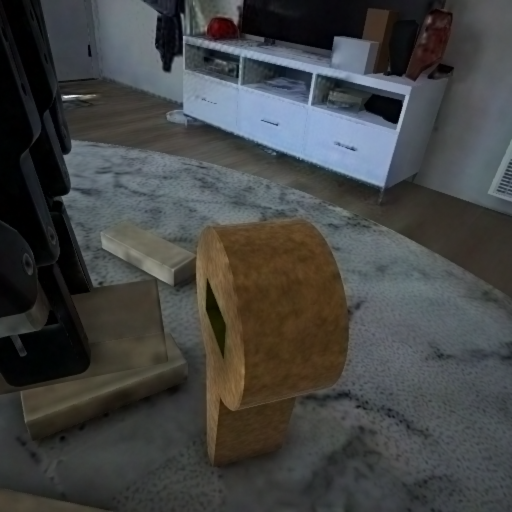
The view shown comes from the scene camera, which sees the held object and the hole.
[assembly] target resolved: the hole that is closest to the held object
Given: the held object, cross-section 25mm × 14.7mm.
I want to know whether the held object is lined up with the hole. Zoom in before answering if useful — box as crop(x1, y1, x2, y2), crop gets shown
crop(10, 220, 250, 460)
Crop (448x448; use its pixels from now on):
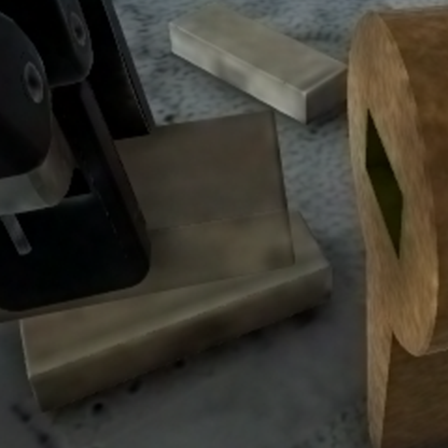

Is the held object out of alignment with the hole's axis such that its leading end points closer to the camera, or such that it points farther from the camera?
Closer

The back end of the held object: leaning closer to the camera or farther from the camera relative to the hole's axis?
Farther

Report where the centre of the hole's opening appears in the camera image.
[382, 180]

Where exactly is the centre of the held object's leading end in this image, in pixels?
[284, 184]

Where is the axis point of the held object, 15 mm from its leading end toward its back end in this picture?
[194, 199]

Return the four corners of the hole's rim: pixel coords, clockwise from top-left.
[367, 105], [403, 196], [398, 261], [365, 167]

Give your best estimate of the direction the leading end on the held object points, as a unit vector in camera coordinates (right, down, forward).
[0.96, -0.14, 0.24]

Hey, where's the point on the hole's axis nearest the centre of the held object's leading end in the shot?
[285, 195]

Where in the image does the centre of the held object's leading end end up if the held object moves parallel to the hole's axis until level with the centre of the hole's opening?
[383, 169]

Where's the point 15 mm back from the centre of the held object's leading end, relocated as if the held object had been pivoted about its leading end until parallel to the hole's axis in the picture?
[194, 198]
